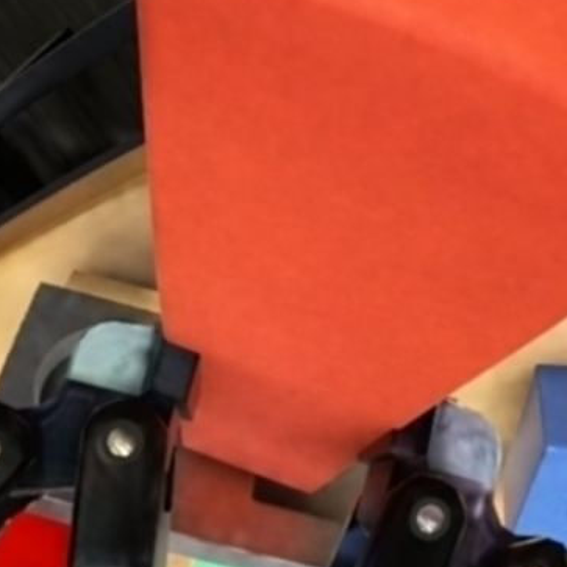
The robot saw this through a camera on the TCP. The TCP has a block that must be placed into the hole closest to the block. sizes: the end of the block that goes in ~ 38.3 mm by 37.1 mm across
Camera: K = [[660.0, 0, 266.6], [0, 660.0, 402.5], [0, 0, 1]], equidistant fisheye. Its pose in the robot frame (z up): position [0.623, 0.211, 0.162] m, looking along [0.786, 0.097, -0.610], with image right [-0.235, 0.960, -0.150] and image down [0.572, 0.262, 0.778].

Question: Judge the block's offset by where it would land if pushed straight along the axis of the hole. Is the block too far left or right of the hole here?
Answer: left
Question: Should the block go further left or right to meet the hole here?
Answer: right
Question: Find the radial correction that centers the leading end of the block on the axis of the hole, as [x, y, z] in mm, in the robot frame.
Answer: [1.2, 19.8, 5.9]
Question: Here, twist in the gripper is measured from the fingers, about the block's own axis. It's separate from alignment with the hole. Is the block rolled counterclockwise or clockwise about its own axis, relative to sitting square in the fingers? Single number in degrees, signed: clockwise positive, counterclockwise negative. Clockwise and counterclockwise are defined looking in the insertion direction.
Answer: +6.2
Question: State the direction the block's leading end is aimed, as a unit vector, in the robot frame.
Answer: [0.92, 0.05, -0.39]
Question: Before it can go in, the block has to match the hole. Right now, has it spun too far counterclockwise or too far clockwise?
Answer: clockwise
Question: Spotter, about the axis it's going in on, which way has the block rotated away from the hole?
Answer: Clockwise
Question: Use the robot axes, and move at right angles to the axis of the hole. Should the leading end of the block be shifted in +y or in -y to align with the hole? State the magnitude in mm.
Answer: +y, 19.8 mm
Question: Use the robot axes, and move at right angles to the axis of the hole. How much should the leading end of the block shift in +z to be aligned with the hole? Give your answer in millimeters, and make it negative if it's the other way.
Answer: +5.9
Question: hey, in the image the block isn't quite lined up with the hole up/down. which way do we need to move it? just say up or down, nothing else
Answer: down
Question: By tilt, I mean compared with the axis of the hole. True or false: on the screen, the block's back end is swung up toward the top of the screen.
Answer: False
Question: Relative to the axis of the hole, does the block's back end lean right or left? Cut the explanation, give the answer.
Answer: left
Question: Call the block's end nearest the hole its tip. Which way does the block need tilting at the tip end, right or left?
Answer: Left
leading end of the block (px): (270, 405)
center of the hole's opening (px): (331, 450)
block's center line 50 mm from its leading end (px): (298, 346)
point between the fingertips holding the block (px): (333, 221)
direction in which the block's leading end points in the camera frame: [-0.11, 0.24, 0.97]
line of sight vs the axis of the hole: 26.3°
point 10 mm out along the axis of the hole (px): (342, 437)
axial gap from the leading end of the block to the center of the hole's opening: 5.2 mm
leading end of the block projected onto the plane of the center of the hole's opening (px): (267, 412)
